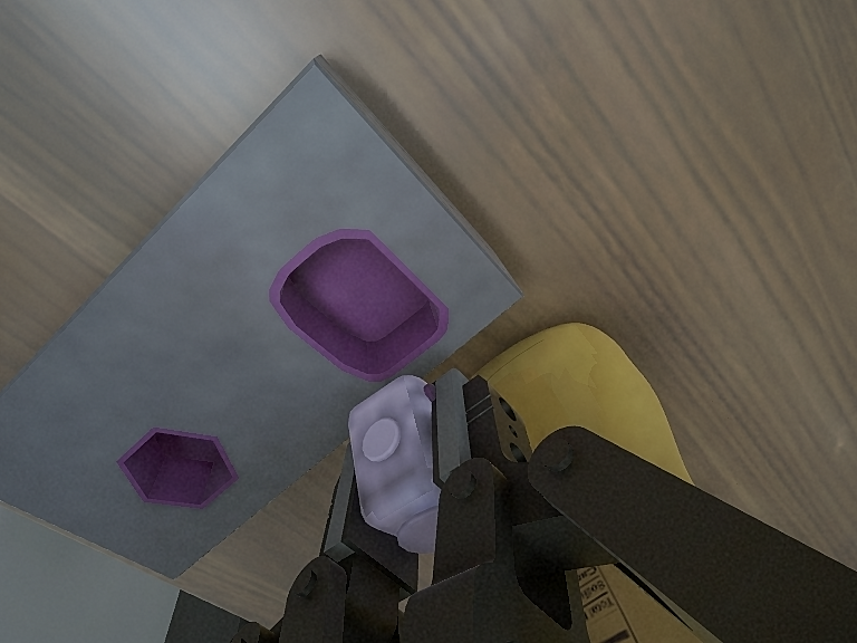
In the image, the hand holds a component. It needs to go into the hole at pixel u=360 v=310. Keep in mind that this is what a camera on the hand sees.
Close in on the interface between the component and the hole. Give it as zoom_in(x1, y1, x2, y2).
zoom_in(110, 120, 550, 560)
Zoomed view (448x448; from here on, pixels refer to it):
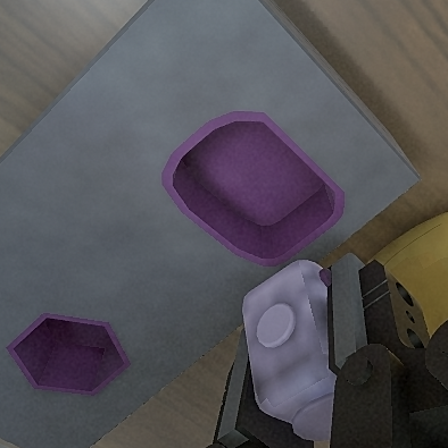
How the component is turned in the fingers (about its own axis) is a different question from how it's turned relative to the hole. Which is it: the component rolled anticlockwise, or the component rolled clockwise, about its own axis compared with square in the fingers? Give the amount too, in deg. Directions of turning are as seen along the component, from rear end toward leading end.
Clockwise, 0.4°
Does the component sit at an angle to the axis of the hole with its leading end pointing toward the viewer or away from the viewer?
Toward
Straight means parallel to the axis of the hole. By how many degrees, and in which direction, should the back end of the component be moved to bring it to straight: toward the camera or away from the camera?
13.2°, toward the camera
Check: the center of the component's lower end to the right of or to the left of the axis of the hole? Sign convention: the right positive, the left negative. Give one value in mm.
10.2
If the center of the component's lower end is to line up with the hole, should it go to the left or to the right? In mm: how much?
Left, 10.2 mm
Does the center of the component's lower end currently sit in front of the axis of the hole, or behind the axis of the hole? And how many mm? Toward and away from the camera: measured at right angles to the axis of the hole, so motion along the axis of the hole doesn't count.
Behind, 24.9 mm
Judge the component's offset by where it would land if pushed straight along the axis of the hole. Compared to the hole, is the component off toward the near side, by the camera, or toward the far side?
Toward the far side, 24.9 mm.
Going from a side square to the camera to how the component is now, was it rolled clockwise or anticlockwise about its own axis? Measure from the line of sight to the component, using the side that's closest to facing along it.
Anticlockwise
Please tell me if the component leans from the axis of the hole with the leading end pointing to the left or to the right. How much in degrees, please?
Left, 3.4°
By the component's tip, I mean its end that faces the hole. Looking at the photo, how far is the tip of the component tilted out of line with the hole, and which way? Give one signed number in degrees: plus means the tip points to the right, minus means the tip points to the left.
-3.4°
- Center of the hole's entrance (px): [255, 193]
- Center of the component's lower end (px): [308, 296]
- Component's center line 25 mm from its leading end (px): [328, 381]
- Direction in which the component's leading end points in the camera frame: [-0.21, -0.65, 0.73]
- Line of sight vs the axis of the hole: 27.1°
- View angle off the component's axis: 52.1°
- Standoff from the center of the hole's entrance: 13.6 mm
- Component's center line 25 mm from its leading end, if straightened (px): [321, 366]
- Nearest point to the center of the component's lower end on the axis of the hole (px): [256, 219]
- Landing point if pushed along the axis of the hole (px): [302, 266]
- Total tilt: 13.6°
